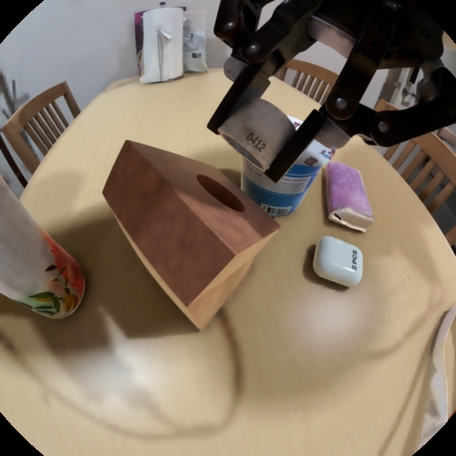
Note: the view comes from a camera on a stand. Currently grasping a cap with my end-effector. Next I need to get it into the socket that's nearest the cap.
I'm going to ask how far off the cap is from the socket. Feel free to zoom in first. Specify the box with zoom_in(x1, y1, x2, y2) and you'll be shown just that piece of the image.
zoom_in(130, 70, 300, 240)
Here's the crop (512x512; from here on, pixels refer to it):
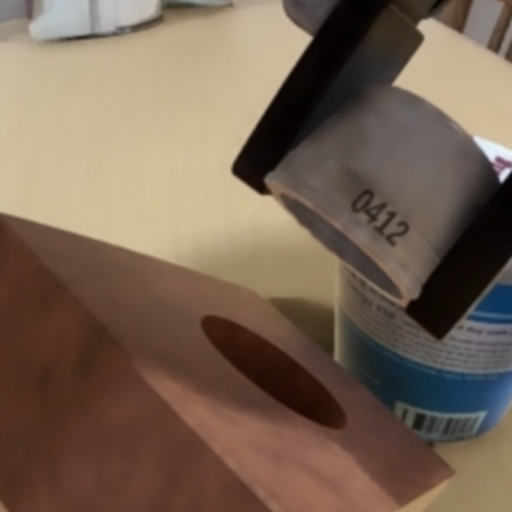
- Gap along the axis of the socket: 25 mm
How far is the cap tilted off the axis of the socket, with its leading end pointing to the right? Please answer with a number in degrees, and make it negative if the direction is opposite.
-3
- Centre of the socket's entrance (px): (276, 369)
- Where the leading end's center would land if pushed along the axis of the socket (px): (249, 367)
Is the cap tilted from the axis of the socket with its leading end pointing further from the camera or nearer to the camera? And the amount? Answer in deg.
9 degrees nearer
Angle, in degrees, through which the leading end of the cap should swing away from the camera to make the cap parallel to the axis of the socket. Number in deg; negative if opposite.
9
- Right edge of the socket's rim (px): (348, 423)
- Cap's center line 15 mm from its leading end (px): (401, 179)
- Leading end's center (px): (341, 246)
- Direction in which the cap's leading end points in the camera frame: [-0.65, 0.73, 0.20]
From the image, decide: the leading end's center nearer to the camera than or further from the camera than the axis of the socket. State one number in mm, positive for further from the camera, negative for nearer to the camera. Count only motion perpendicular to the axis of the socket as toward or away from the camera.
-10
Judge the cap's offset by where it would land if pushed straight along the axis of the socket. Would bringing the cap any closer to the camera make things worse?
Yes
